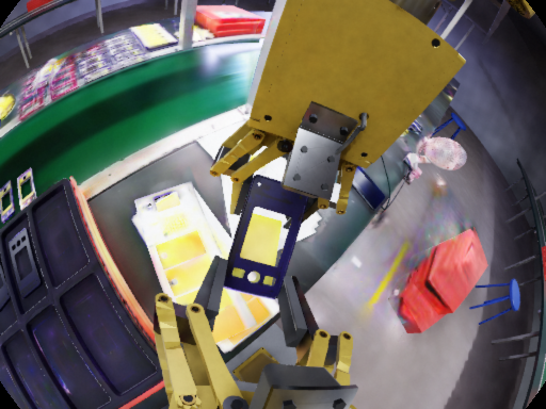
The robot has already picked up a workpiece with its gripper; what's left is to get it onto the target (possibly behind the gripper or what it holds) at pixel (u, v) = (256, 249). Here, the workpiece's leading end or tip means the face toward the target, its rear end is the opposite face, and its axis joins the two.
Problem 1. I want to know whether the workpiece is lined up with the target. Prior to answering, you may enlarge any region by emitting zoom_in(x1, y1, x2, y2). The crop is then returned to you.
zoom_in(160, 170, 340, 350)
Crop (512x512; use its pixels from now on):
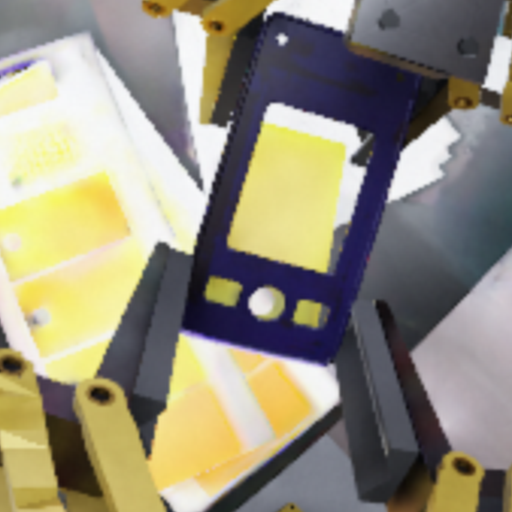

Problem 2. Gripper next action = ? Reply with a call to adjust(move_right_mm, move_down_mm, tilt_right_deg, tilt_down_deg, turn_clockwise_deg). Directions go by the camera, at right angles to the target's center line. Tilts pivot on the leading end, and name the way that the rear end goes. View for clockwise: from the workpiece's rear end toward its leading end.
adjust(1.4, -2.5, 4, -26, -2)
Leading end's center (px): [297, 194]
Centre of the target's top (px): [275, 223]
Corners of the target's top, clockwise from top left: [239, 113], [348, 144], [315, 341], [190, 312]
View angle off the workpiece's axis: 11°
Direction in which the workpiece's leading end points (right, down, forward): [-0.17, 0.02, 0.99]

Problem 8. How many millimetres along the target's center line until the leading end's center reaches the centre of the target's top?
Can't tell exactly at this size: probably 36 to 61 mm. A closer look would help.
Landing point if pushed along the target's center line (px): [271, 229]
